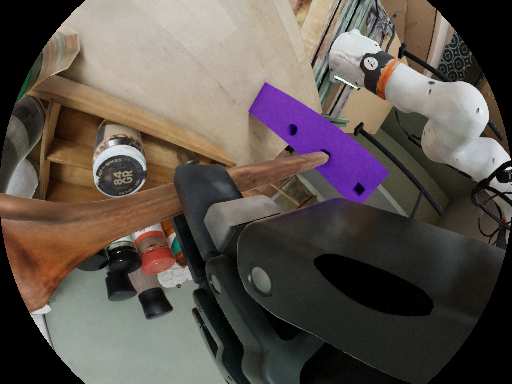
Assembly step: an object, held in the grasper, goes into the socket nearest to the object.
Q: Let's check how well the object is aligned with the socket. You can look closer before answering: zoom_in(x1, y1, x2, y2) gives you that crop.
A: zoom_in(280, 100, 380, 200)
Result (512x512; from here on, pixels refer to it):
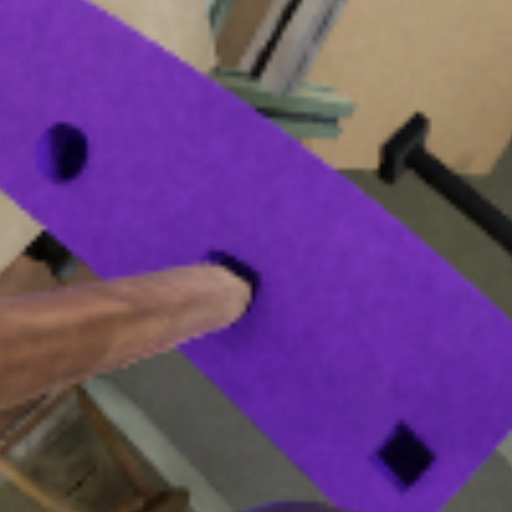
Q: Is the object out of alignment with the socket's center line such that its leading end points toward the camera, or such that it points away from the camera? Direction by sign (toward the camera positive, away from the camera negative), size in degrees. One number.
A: -4
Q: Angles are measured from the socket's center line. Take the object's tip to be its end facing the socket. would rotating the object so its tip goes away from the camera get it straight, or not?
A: no
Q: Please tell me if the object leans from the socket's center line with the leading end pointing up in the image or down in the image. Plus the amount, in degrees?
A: 8° up
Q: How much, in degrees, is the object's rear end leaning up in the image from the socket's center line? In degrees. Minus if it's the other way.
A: -8
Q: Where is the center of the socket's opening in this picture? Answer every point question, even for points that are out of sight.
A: [222, 287]
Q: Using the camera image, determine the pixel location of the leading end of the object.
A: [221, 294]
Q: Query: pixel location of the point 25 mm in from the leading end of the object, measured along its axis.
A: [185, 302]
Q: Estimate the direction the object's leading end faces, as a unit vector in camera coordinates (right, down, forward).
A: [0.64, -0.24, 0.73]
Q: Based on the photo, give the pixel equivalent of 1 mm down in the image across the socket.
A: 4.2
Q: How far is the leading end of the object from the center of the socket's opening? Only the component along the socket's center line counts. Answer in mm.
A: Unclear at this size: probably 0 to 7 mm. A closer look would settle it.
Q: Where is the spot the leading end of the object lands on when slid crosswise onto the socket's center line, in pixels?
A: [219, 286]
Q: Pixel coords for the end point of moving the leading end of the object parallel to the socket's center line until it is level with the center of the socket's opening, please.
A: [224, 294]
